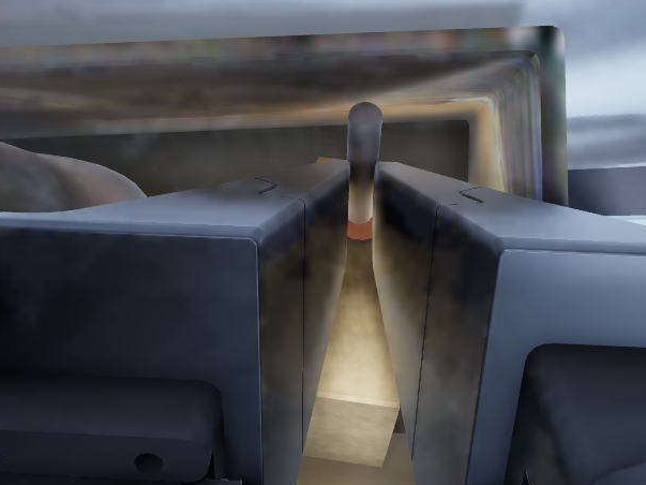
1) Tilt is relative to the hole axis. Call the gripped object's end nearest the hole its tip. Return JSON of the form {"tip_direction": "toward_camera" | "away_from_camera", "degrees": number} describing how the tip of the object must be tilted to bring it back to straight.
{"tip_direction": "toward_camera", "degrees": 3}
